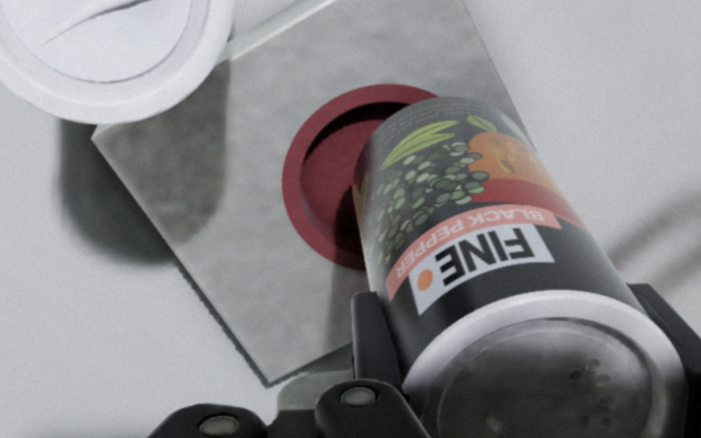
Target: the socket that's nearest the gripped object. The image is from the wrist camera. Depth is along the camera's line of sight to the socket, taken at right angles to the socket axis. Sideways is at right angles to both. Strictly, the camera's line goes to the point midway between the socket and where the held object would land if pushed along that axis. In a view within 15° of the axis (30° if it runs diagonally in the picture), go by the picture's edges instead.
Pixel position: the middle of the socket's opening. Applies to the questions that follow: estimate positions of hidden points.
(383, 182)
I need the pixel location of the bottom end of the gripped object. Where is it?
(443, 184)
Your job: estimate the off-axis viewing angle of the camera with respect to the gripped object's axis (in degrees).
25
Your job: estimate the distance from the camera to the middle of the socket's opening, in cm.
23.4 cm
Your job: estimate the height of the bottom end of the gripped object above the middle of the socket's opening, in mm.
20
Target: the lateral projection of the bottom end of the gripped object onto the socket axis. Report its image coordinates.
(393, 217)
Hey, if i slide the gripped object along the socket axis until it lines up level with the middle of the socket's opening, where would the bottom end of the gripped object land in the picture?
(429, 151)
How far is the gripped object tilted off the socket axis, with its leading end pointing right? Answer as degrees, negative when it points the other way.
0
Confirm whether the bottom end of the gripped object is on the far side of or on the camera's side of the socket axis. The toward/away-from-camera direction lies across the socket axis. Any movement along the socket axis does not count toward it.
Camera's side
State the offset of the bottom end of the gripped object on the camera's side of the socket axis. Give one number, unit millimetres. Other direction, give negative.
4
